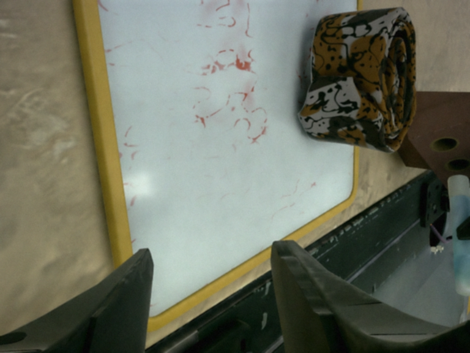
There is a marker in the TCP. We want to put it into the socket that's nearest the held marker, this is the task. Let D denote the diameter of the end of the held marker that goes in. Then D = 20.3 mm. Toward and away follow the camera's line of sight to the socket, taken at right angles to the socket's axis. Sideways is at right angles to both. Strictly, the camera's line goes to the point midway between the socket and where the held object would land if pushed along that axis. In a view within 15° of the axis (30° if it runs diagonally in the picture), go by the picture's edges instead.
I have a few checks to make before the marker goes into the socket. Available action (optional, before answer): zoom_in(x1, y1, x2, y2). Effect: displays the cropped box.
zoom_in(370, 140, 470, 240)
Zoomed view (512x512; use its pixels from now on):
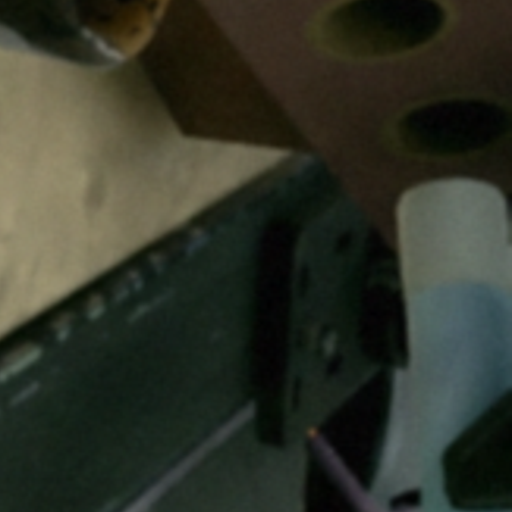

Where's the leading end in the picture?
(450, 199)

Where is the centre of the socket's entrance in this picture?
(451, 127)

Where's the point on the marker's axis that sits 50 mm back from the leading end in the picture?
(469, 410)

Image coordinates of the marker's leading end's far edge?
(454, 222)

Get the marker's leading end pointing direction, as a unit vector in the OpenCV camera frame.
[0.18, -0.86, 0.48]

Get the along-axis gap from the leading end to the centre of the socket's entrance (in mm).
18.7 mm

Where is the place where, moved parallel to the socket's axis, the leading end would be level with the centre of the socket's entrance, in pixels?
(437, 125)

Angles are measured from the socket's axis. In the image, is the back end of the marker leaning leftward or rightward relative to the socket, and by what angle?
Leftward, 4°

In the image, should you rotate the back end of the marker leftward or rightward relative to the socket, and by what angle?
Rightward, 4°

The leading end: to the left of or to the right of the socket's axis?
Left

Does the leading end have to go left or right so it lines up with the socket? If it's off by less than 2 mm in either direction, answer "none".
Right
